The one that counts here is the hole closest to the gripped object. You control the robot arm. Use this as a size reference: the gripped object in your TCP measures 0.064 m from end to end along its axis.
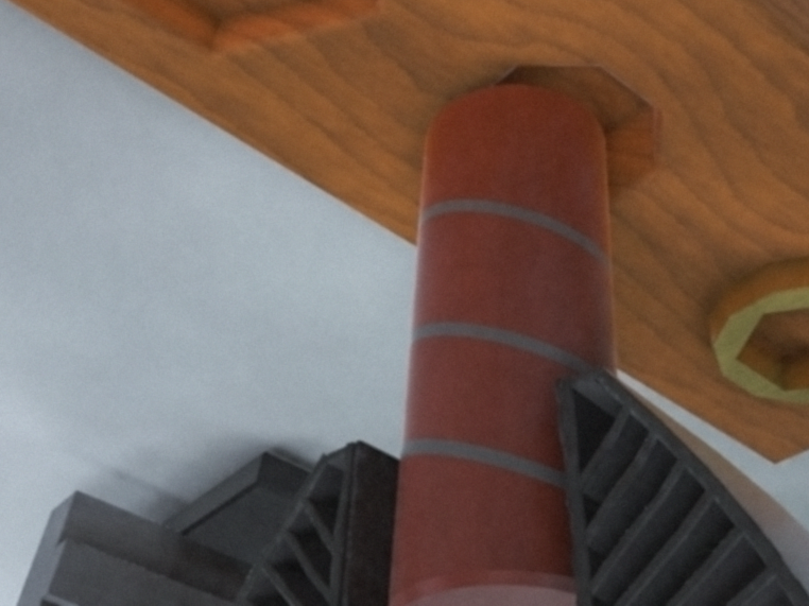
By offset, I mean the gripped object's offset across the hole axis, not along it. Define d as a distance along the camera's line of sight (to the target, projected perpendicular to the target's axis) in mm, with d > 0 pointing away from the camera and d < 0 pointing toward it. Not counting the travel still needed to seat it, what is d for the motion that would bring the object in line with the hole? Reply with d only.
2
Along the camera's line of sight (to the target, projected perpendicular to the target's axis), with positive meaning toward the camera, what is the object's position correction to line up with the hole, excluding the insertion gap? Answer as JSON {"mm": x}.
{"mm": -2}
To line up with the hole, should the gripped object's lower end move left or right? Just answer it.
Right
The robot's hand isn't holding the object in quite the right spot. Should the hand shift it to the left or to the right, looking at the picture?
It should shift it to the right.
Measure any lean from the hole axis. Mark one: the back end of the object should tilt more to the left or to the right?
left
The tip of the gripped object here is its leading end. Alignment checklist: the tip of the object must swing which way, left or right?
right
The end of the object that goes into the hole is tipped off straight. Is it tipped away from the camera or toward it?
toward
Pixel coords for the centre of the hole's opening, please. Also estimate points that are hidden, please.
[561, 141]
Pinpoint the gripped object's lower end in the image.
[514, 142]
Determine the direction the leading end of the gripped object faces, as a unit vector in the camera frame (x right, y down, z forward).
[0.03, -0.78, 0.63]
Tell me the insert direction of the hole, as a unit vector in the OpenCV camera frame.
[0.09, -0.73, 0.68]
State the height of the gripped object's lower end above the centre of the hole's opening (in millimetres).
3
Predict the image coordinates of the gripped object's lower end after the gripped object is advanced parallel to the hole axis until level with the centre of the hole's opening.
[516, 125]
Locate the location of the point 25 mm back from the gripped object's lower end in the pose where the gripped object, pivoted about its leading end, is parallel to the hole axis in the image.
[501, 287]
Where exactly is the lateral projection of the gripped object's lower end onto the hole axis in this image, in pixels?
[560, 158]
